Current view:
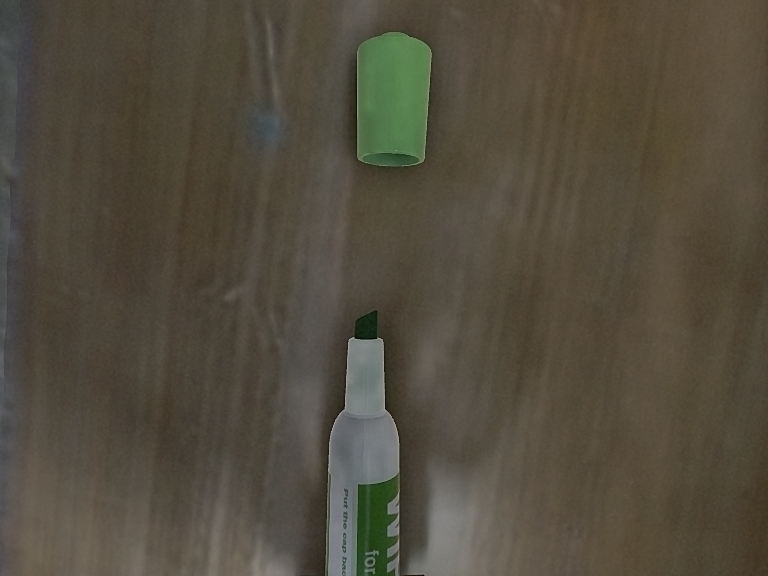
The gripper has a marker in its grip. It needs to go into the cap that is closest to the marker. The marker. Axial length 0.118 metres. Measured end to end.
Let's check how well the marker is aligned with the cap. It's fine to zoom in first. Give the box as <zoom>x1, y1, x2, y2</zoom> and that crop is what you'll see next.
<zoom>160, 80, 530, 450</zoom>
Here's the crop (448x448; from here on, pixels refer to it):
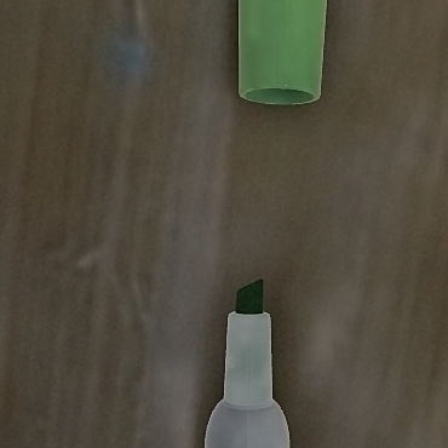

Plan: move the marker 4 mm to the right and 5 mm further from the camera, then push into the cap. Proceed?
Not yet. Swing the marker's back end 3.8° further from the camera, pivoting on its leading end. Then make that move, and guide it straight in.
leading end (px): (254, 278)
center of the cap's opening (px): (279, 96)
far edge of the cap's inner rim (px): (278, 103)
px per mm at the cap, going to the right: 5.2
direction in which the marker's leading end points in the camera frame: [0.02, -1.00, -0.01]
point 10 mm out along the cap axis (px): (277, 149)
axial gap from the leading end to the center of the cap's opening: 35 mm
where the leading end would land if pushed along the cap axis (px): (260, 90)
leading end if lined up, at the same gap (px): (273, 275)
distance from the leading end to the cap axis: 6 mm
